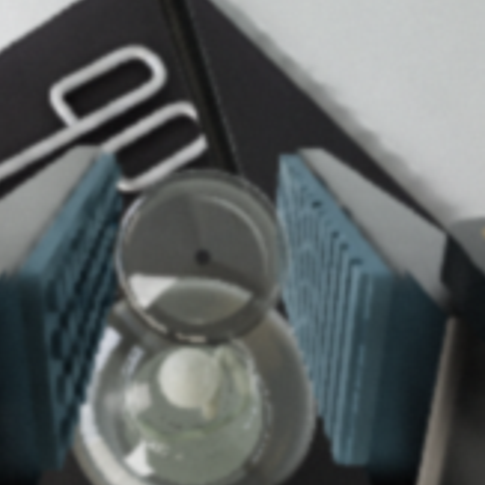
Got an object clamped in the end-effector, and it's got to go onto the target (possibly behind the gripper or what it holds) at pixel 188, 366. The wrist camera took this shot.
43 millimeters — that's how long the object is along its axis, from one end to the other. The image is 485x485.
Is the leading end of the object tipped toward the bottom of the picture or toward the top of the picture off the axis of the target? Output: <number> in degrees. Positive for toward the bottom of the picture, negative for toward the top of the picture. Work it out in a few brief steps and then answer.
Leading end at (199, 264)
30 mm back along its center line: (201, 260)
If it were straight, that would be at (199, 196)
The difference has a component of 59.8 px toward the bottom of the picture
At about 6.08 px/mm, that's 59.8 / 6.08 = 9.8 mm
Its top leans asin(9.8 / 30) = 19° that way, so its leading end points toward the top of the picture
Answer: -19

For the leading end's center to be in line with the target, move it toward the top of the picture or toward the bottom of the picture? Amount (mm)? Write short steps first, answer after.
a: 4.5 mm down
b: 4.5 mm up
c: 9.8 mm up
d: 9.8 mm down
Leading end at (199, 264), target at (188, 366)
Gap along the axis ≈ 55.7 mm
Pushed straight on, it lands at (200, 332)
Its miss has a component of 34.3 px toward the top of the picture
Scale that way ≈ 3.49 px/mm
Offset = 34.3 / 3.49 = 9.8 mm
Answer: d
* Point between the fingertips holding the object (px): (200, 217)
